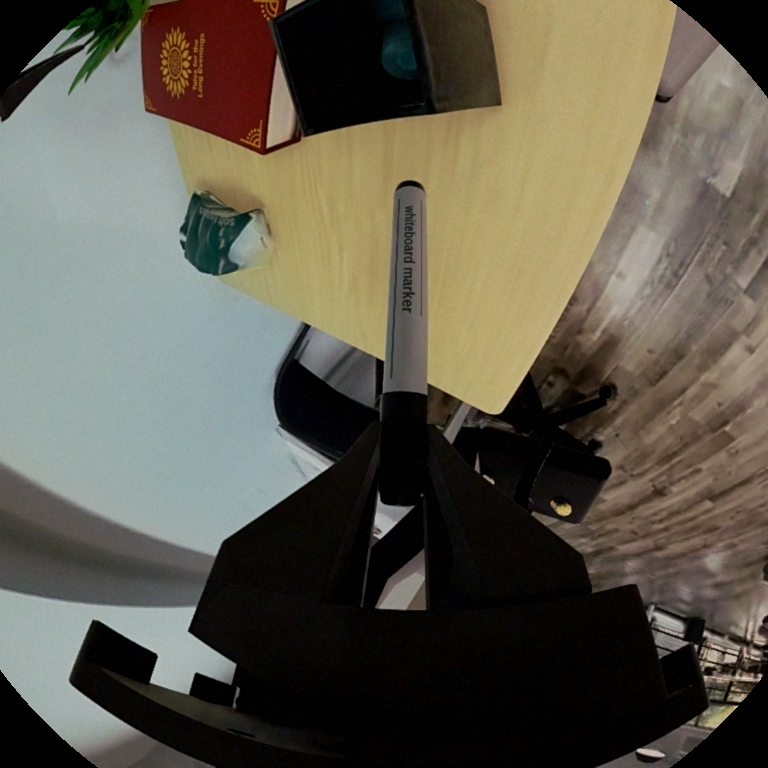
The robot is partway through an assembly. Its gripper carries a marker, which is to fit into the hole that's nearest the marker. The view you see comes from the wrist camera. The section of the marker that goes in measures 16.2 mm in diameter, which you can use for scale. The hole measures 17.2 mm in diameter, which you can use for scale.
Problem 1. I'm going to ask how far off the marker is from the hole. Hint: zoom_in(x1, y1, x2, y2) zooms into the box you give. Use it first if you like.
zoom_in(270, 10, 590, 330)
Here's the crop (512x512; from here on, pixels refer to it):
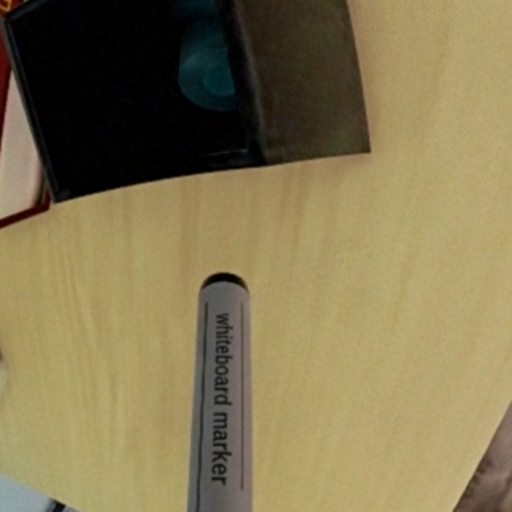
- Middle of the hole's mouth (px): [223, 81]
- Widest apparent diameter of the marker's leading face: 48 px
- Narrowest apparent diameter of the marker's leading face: 33 px
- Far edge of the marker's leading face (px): [224, 302]
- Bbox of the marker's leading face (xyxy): [200, 269, 248, 302]
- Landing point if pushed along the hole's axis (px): [223, 75]
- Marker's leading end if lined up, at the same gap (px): [224, 292]

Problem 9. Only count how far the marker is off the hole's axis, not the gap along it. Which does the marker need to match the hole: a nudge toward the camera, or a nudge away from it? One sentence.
It needs a nudge away from the camera.

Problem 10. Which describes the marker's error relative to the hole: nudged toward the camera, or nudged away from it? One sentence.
It's nudged toward the camera.

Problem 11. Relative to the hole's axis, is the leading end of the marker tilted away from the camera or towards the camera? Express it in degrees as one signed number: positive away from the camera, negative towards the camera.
14
